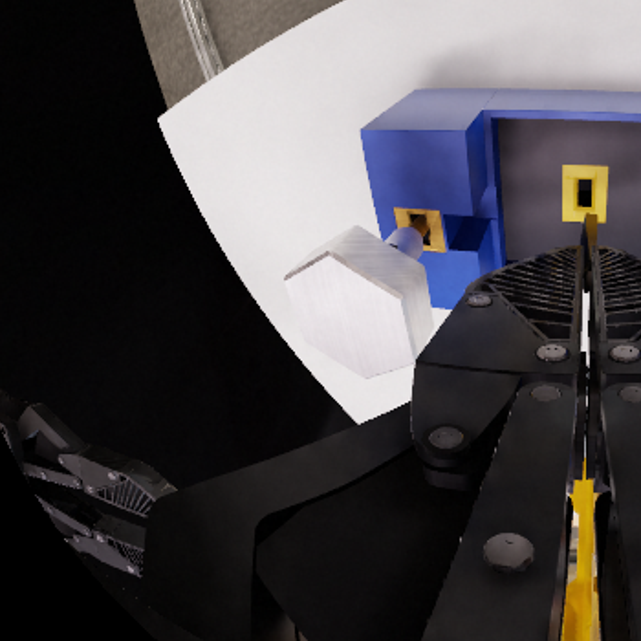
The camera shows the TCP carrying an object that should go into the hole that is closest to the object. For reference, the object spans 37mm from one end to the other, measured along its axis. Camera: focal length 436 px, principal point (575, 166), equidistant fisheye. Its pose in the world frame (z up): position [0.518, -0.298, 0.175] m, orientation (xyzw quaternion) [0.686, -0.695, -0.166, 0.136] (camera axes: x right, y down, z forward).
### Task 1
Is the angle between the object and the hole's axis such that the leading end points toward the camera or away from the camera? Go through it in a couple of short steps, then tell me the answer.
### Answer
Leading end at (588, 228)
30 mm back along its center line: (588, 269)
If it were straight, that would be at (587, 282)
The difference has a component of 12.6 px toward the camera
At about 2.63 px/mm, that's 12.6 / 2.63 = 4.8 mm
Its tail end leans asin(4.8 / 30) = 9° that way, so its leading end points away from the camera
=> Away

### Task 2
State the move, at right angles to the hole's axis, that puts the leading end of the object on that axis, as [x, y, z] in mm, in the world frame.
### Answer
[0.2, 2.0, 0.0]

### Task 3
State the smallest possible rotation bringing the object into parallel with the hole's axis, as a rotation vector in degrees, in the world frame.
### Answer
[-1, -9, 0]

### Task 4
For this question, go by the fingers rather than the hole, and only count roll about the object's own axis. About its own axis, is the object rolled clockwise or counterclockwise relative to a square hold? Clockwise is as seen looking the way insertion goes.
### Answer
Clockwise

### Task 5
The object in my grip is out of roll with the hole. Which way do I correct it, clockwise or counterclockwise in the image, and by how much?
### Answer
Counterclockwise, by 8°.

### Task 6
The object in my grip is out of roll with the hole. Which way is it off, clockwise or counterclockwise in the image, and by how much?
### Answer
Clockwise, by 8°.

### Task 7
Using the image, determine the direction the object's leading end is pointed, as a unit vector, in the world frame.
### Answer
[-0.16, 0.01, -0.99]

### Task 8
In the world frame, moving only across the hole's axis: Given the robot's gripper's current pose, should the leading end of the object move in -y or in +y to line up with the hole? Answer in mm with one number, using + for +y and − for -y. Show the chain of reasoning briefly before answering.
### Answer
Move right ≈ -2.0 mm, along [-0.04, -1.00, 0.00]
Move away from the camera ≈ -0.1 mm, along [-1.00, 0.04, 0.00]
y: -2.0 × -1.0 + -0.1 × 0.04 = 2.0 mm
=> 2.0
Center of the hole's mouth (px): (584, 194)
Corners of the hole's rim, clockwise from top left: (575, 178), (595, 178), (593, 210), (574, 210)
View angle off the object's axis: 24°
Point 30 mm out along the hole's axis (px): (582, 236)
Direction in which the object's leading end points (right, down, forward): [0.03, -0.27, 0.96]
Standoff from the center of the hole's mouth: 24.5 mm
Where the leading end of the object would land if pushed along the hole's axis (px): (589, 195)
